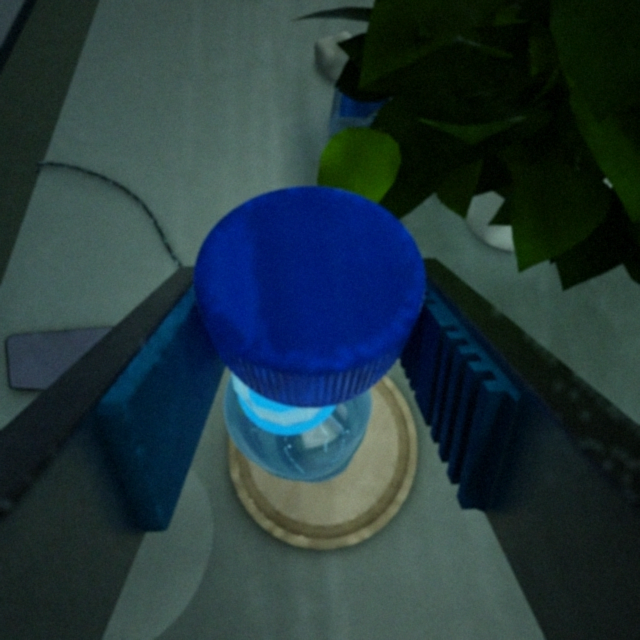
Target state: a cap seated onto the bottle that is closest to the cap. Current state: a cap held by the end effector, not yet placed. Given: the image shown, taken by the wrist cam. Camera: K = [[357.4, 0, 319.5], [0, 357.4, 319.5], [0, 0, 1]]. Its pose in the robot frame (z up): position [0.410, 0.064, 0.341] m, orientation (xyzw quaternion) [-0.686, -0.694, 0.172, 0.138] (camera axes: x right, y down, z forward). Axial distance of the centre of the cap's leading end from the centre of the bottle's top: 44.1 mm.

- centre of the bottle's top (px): (282, 363)
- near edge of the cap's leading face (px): (340, 405)
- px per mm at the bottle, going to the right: 3.0
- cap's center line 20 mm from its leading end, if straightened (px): (302, 270)
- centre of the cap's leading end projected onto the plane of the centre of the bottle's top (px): (319, 376)
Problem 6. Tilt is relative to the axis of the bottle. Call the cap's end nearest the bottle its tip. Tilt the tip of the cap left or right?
Right
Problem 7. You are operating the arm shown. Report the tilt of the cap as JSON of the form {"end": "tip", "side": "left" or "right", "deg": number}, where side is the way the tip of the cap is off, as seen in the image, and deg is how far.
{"end": "tip", "side": "left", "deg": 5}
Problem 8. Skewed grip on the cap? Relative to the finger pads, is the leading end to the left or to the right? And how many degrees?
left, 1°
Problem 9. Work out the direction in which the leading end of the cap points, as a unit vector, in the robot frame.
[0.08, -0.07, -0.99]
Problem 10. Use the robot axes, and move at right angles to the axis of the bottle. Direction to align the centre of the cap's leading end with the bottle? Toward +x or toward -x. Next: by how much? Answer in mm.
-x, 4 mm
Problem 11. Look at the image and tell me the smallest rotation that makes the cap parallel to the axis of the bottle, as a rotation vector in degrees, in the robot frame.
[4, 5, 0]
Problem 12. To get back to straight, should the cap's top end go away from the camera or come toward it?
Toward
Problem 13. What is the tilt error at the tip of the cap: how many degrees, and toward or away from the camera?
3° toward the camera
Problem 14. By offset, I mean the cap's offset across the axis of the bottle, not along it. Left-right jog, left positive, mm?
11 mm
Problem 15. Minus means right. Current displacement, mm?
-11 mm
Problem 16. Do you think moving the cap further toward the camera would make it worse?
Yes
